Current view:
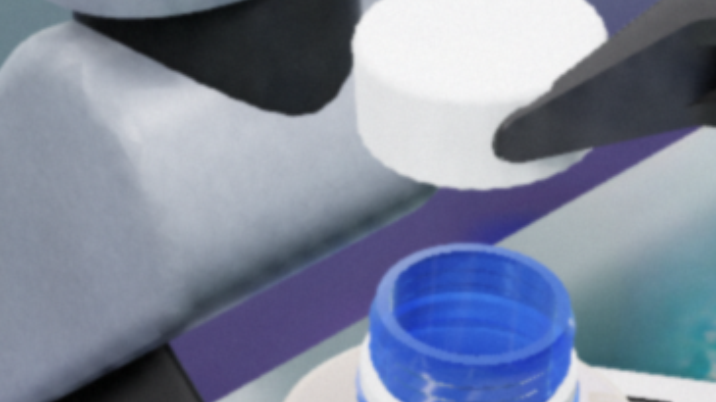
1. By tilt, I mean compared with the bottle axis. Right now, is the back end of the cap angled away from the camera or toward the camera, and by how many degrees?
Toward the camera, 2 degrees
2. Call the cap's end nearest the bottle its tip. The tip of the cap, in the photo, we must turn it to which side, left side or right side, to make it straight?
left
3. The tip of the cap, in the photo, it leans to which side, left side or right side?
right
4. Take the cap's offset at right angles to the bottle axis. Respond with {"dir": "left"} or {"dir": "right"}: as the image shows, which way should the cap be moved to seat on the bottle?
{"dir": "right"}
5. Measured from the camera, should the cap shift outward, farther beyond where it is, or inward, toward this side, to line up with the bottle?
Inward
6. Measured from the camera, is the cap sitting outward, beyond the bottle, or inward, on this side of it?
Outward
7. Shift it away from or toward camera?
Toward
